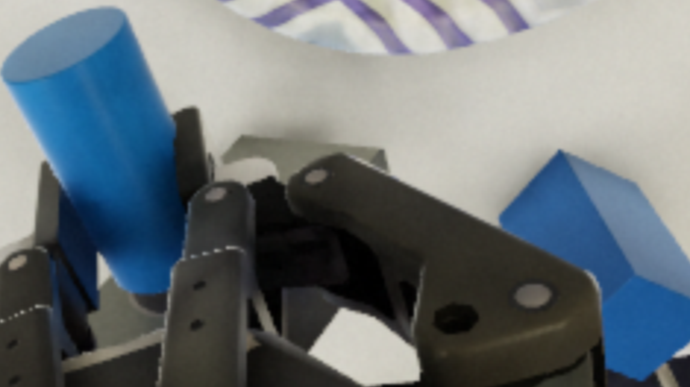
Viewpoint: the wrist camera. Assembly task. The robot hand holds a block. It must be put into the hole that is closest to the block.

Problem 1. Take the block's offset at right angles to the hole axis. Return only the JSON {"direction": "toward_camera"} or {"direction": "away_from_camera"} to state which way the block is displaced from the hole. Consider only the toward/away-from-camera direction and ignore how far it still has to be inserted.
{"direction": "toward_camera"}
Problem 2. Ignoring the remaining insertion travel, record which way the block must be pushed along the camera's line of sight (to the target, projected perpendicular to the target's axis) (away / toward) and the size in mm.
Away, 4.5 mm
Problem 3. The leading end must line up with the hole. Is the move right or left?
right
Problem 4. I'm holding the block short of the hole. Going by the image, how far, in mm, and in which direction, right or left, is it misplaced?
2.1 mm, left
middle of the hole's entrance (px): (185, 271)
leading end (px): (167, 253)
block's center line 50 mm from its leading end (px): (82, 83)
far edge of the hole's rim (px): (171, 242)
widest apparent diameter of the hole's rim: 116 px
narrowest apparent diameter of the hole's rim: 69 px
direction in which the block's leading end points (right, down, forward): [0.39, 0.73, 0.57]
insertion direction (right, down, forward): [0.38, 0.73, 0.57]
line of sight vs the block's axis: 54.6°
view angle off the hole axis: 53.1°
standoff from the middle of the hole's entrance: 11.0 mm
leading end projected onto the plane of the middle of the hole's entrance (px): (182, 284)
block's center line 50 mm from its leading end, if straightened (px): (84, 81)
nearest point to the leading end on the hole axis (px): (170, 240)
